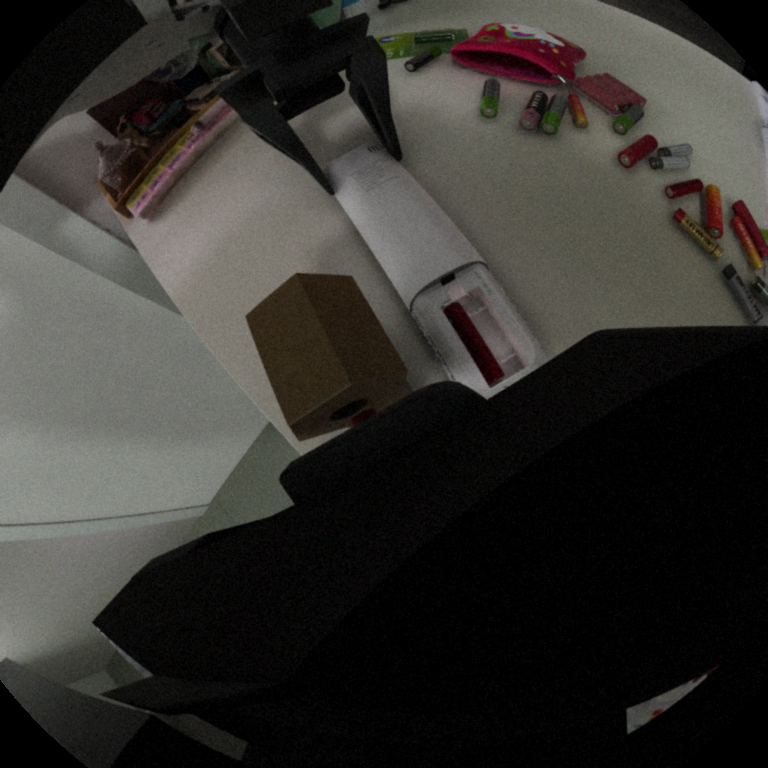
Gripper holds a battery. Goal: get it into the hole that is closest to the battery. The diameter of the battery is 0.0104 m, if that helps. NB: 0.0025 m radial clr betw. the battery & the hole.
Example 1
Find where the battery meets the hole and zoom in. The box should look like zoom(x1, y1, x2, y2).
zoom(310, 360, 410, 460)
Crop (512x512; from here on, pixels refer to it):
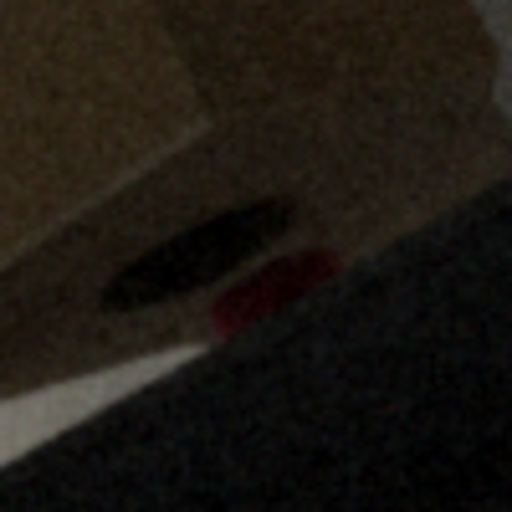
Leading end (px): [270, 280]
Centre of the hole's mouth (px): [203, 255]
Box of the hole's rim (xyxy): [100, 196, 304, 310]
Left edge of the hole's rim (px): [101, 307]
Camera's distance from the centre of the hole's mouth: 11.5 cm
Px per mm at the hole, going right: 14.9
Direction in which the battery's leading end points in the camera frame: [-0.46, -0.82, 0.34]
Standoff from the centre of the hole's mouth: 3.3 mm
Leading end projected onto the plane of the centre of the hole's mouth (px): [249, 239]
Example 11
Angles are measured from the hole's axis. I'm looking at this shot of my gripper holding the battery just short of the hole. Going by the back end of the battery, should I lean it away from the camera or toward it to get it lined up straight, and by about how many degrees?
Away from the camera, 4°
